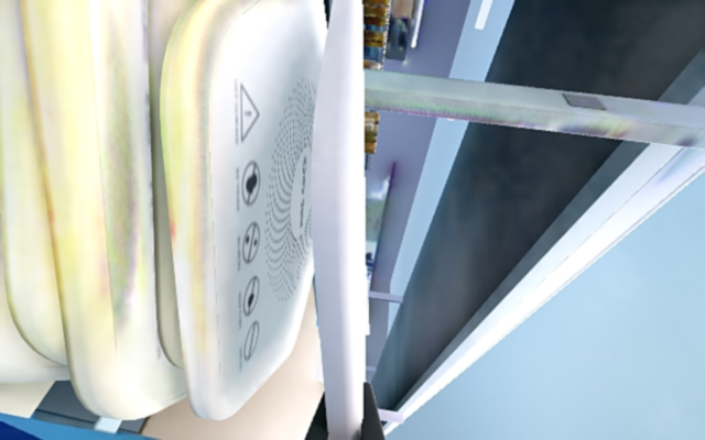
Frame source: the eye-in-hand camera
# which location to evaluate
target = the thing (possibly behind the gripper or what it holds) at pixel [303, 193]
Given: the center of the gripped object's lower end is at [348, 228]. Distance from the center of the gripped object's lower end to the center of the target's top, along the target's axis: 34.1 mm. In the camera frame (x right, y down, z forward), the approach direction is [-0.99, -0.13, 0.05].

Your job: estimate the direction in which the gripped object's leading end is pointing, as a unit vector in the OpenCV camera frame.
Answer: [-1.00, 0.01, 0.05]
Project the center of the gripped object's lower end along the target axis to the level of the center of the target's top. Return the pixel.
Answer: [296, 221]
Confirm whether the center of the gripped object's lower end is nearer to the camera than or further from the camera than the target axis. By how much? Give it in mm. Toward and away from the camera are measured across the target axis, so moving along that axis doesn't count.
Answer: Hard to tell from this view: somewhere between 13.0 mm nearer and 1.0 mm further. A closer look or another angle would help.
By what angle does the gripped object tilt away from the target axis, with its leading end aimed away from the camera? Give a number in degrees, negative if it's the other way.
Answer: -1
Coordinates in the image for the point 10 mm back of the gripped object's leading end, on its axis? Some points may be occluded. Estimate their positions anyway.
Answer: [363, 228]
